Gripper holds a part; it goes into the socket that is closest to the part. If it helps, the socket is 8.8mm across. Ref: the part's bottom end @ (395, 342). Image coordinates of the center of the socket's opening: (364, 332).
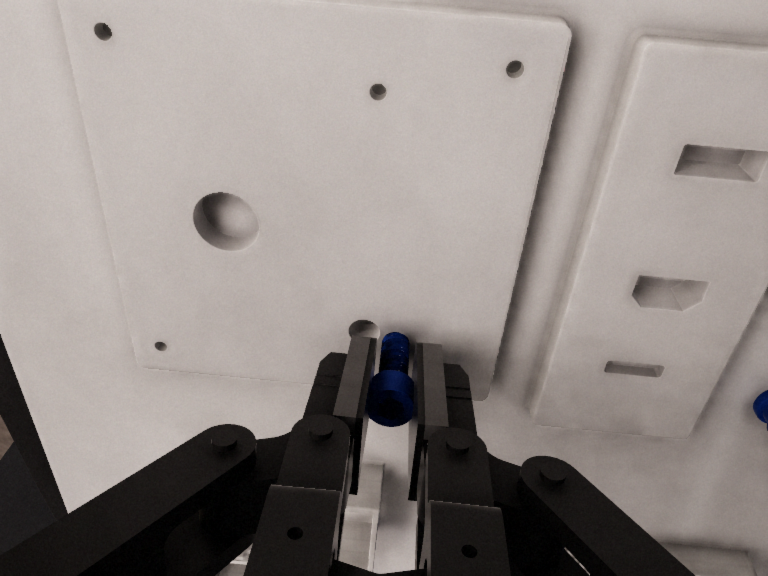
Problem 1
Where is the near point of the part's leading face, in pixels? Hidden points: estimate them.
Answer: (397, 330)

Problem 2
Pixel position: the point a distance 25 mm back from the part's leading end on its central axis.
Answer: (391, 400)

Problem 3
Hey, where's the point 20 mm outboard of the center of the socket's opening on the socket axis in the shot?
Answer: (357, 380)

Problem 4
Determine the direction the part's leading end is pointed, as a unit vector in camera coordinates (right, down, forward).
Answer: [0.07, -0.52, 0.85]

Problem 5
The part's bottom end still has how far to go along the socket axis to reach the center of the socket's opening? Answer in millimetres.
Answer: 2 mm

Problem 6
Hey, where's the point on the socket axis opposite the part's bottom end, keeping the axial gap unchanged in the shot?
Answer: (363, 335)

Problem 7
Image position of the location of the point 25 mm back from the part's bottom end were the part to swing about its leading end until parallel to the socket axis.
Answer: (390, 405)

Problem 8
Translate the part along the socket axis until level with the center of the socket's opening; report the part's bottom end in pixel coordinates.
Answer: (396, 338)

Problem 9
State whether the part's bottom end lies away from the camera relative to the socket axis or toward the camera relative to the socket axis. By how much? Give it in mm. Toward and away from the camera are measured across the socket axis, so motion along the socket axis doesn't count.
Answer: Away, 1 mm

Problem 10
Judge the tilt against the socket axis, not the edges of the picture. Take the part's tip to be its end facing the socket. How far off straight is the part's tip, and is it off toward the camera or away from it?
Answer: 4°, away from the camera

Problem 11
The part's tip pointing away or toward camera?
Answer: away

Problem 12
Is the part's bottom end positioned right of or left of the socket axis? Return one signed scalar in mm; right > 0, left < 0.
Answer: 9

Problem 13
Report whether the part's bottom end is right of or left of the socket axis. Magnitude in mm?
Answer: Right, 9 mm

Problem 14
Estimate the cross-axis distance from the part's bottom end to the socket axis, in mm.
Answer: 9 mm
